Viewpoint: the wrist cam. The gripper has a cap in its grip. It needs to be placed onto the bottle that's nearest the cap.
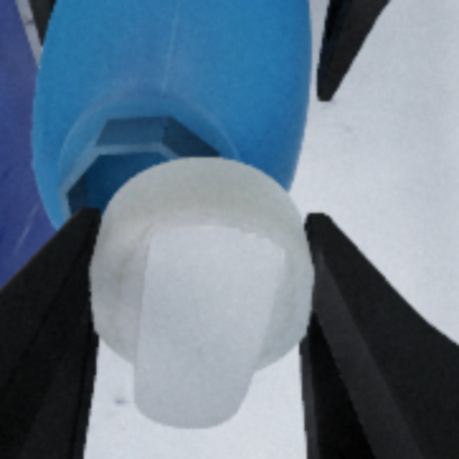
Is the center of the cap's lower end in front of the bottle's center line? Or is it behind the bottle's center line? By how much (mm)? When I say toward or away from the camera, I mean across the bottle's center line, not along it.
1.0 mm behind
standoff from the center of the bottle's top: 2.4 mm
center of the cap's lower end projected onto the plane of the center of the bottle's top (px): (203, 236)
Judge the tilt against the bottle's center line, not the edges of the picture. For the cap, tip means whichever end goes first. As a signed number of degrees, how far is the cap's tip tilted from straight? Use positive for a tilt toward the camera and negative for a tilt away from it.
+3°
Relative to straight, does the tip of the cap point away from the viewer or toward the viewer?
toward
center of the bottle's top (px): (139, 216)
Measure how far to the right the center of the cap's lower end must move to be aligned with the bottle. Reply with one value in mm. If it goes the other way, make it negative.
-10.3
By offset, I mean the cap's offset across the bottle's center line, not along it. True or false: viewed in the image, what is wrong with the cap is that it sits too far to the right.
True
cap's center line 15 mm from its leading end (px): (200, 309)
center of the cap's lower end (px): (201, 244)
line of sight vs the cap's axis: 37°
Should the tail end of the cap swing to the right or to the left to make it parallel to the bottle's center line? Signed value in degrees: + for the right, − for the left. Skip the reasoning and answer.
-5
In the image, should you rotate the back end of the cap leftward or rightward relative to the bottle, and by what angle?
Leftward, 5°
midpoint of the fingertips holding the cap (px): (202, 242)
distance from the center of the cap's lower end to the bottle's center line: 10.4 mm
